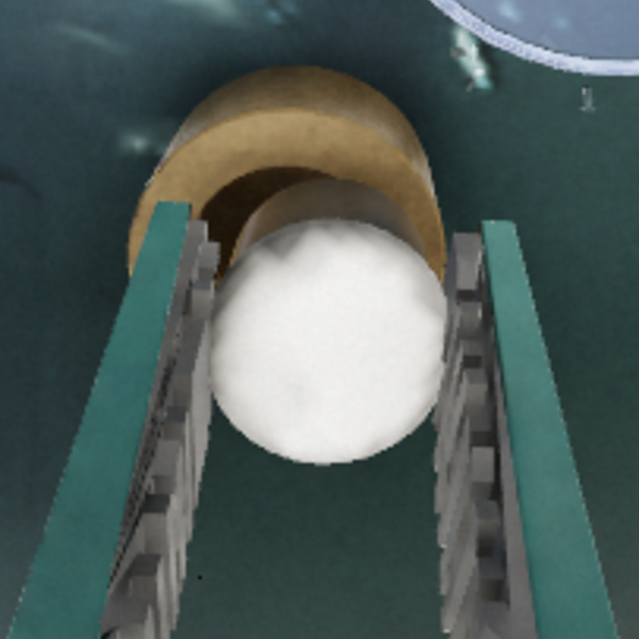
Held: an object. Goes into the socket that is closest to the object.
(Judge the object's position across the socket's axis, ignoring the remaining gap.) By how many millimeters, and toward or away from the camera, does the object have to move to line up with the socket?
0.8 mm away from the camera.
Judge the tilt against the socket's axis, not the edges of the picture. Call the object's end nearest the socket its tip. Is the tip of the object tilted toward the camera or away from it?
away
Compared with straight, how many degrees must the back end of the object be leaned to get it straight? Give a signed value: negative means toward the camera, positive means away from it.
+4°
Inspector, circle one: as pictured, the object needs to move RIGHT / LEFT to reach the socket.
Left
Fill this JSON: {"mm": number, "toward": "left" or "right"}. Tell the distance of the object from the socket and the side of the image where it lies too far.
{"mm": 6.2, "toward": "right"}
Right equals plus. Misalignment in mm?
6.2 mm
